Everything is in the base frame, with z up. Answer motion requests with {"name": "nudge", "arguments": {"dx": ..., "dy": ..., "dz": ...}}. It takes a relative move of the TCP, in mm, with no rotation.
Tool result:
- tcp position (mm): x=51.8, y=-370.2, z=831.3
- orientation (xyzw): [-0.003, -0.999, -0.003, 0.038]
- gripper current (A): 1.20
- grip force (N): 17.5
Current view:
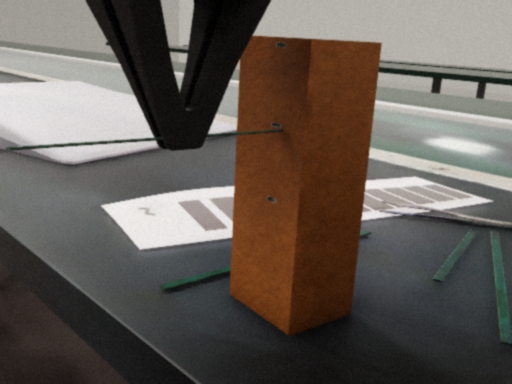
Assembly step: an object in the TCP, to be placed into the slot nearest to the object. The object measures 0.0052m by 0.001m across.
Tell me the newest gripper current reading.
1.20 A
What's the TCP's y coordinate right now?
-370.2 mm
